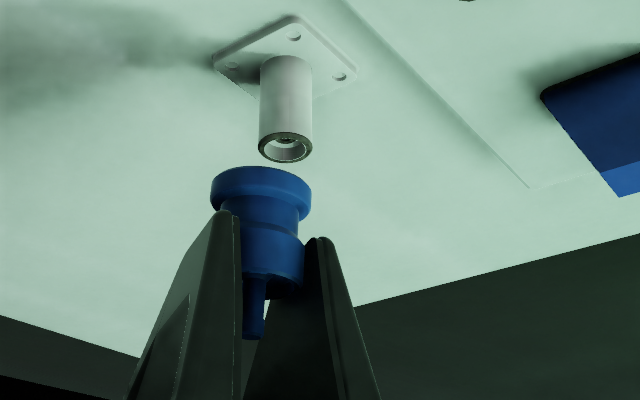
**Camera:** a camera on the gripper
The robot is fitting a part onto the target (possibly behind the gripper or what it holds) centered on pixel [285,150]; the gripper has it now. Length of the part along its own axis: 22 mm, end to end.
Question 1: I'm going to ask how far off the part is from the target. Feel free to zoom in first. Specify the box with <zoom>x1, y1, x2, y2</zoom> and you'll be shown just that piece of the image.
<zoom>110, 10, 500, 400</zoom>
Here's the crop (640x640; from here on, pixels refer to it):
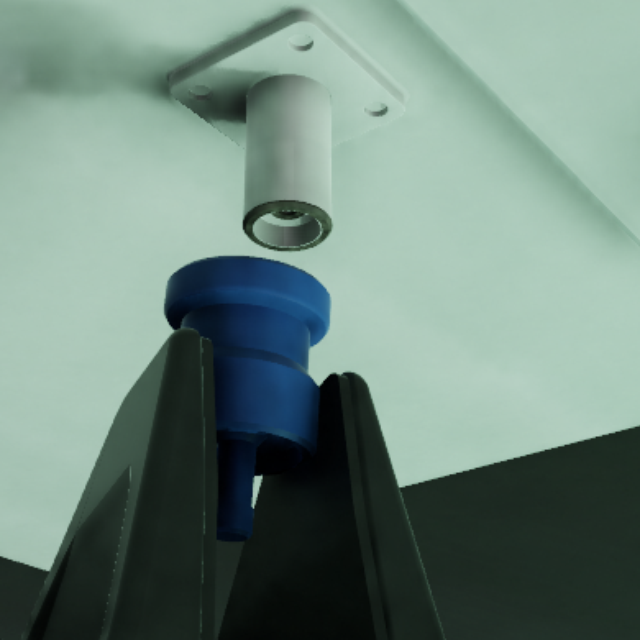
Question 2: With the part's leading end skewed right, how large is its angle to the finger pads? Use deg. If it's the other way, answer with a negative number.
-0.5
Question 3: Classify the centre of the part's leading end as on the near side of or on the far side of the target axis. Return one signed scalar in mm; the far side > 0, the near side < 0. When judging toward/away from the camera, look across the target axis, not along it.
-2.7
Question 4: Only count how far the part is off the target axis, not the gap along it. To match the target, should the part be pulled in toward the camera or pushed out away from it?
Pushed out
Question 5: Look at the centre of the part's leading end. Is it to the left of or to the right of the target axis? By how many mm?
Left, 3.3 mm
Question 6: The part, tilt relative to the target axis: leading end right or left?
Right
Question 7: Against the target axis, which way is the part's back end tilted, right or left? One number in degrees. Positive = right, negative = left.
-3.0
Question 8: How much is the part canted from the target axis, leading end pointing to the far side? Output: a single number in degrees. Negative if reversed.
-4.0
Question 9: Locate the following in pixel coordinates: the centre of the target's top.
(287, 230)
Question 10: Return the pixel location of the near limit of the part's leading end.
(248, 252)
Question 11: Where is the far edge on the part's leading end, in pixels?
(250, 323)
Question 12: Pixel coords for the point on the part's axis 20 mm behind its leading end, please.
(231, 511)
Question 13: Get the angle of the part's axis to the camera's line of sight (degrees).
64.7 degrees
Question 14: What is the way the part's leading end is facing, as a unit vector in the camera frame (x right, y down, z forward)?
[0.04, -0.91, 0.42]
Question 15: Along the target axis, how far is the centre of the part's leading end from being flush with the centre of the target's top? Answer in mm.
8.1 mm
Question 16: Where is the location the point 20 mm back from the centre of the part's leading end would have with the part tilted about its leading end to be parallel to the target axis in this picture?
(243, 506)
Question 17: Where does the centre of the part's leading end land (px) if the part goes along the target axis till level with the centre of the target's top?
(251, 213)
